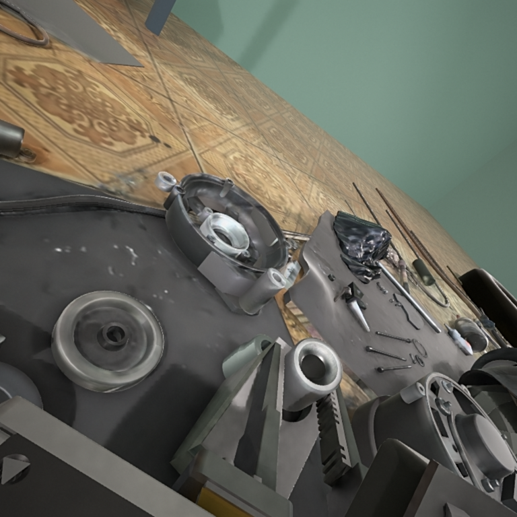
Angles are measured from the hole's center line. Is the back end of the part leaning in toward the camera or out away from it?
toward
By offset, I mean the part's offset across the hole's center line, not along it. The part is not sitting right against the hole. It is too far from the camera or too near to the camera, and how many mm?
Too far from the camera, by 2 mm.
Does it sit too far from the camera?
Yes.
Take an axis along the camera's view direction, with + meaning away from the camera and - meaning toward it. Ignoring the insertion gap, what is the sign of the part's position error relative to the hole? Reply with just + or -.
+
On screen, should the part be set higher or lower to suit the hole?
lower
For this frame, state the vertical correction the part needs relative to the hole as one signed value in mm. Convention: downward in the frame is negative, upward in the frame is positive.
-3 mm
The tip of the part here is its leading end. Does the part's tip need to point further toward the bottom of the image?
No
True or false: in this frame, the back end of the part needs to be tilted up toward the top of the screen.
False
